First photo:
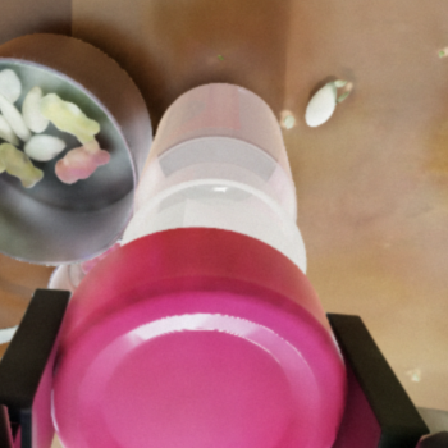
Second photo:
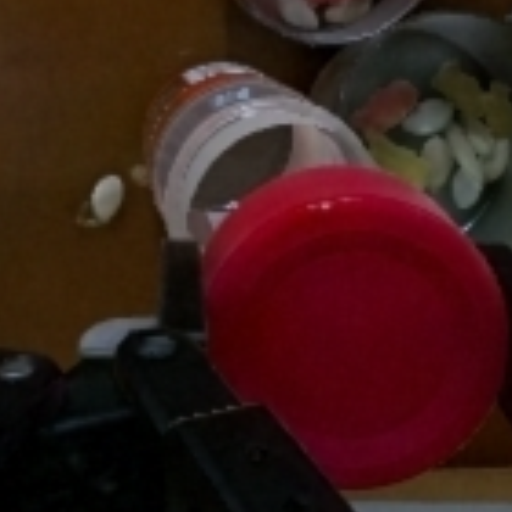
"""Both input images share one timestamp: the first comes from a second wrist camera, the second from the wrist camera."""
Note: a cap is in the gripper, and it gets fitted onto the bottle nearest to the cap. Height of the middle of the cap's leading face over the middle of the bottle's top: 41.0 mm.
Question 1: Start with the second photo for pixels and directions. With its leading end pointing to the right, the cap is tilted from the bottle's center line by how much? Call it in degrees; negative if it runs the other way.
5
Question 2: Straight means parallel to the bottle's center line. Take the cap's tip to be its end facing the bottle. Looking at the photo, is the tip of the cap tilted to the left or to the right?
To the right.
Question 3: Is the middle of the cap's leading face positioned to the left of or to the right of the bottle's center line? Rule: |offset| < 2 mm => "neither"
right
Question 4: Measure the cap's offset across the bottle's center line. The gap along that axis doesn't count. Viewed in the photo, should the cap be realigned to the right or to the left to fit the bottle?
Left
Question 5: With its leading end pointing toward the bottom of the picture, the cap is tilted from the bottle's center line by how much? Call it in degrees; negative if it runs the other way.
-3
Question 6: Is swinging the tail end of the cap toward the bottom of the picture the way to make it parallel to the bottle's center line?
no
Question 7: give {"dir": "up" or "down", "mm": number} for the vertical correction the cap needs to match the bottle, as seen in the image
{"dir": "up", "mm": 8}
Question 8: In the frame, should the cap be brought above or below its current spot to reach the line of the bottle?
Above
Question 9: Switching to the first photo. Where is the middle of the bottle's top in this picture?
(210, 274)
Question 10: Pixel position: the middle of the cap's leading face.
(193, 345)
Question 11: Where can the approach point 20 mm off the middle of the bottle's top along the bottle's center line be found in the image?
(208, 318)
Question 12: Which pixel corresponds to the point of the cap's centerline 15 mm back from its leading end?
(196, 395)
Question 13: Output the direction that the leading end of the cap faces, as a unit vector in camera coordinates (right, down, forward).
[0.01, -0.47, 0.88]
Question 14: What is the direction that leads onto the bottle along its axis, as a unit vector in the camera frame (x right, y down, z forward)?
[0.10, -0.51, 0.85]
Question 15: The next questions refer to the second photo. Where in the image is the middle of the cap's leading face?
(334, 302)
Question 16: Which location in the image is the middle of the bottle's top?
(275, 208)
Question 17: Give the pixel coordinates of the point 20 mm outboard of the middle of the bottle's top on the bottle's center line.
(294, 231)
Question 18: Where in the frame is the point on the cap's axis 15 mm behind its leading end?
(349, 337)
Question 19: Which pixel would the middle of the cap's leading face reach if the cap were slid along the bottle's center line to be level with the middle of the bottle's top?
(288, 241)
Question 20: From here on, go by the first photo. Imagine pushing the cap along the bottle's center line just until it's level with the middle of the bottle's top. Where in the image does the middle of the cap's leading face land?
(202, 248)
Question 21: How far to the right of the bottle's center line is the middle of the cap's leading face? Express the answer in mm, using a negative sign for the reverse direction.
-3
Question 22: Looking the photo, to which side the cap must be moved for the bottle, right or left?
Right
